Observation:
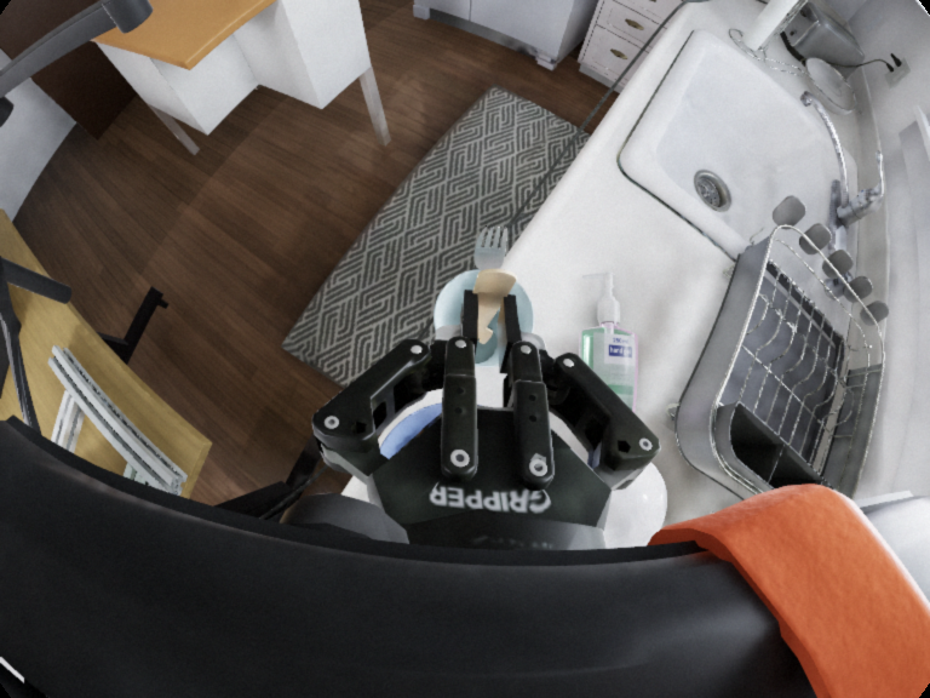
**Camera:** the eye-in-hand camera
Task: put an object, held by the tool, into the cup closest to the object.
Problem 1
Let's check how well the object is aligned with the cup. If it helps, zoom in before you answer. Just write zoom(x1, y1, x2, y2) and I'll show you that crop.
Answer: zoom(390, 250, 620, 480)
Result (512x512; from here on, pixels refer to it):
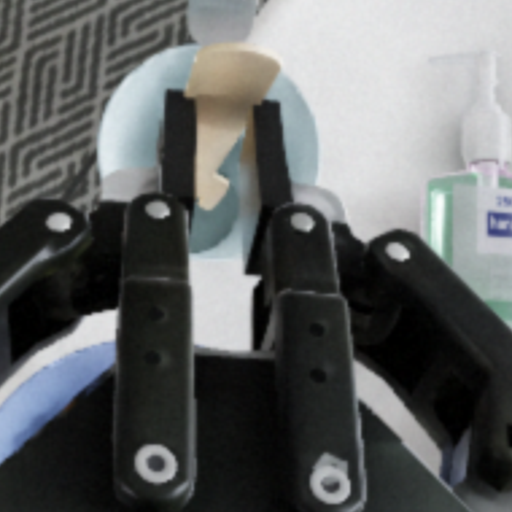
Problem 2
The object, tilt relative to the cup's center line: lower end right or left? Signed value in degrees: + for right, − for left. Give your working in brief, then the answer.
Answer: Lower end at (176, 204)
50 mm back along its center line: (189, 174)
If it were straight, that would be at (184, 175)
The difference has a component of 5.4 px right
At about 3.18 px/mm, that's 5.4 / 3.18 = 1.7 mm
Its tail end leans asin(1.7 / 50) = 2° that way, so its lower end points left
Final answer: -2
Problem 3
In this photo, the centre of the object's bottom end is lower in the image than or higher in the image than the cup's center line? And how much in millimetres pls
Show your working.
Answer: Lower end at (176, 204), cup at (211, 148)
Gap along the axis ≈ 13.9 mm
Pushed straight in, it lands at (174, 210)
Its miss has a component of 62.4 px toward the bottom of the picture
Scale that way ≈ 2.52 px/mm
Offset = 62.4 / 2.52 = 24.8 mm
Final answer: lower, 24.8 mm
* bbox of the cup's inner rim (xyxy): [102, 48, 317, 256]
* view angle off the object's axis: 12°
